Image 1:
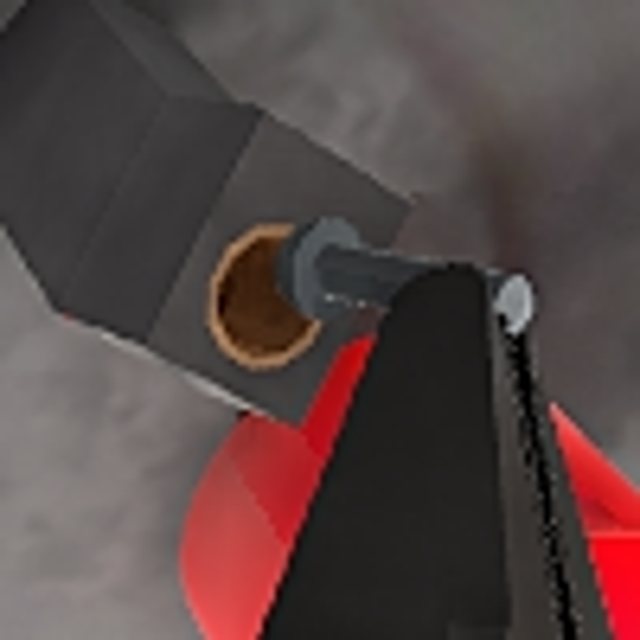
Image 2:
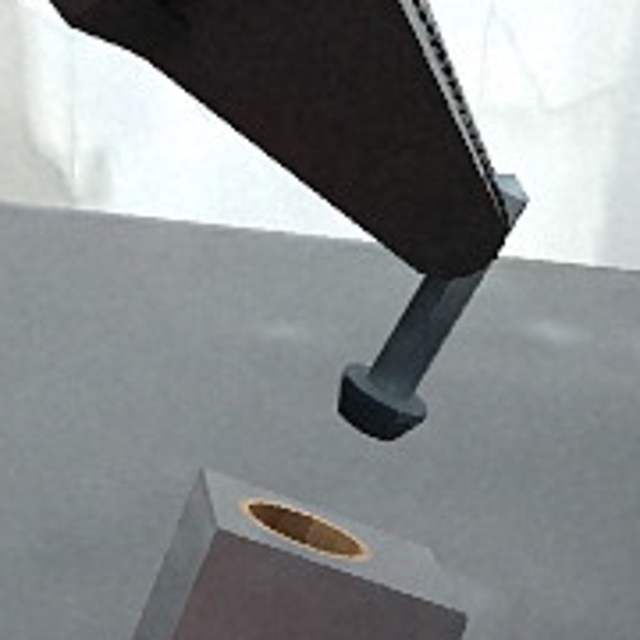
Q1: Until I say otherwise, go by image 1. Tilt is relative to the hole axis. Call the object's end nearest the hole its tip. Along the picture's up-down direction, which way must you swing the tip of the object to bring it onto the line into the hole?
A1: Upward
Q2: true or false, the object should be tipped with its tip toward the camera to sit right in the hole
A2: false
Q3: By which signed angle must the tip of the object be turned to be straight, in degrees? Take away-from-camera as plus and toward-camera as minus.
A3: +11°
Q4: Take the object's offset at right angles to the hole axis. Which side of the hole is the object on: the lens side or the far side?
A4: the lens side
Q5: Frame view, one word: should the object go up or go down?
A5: down
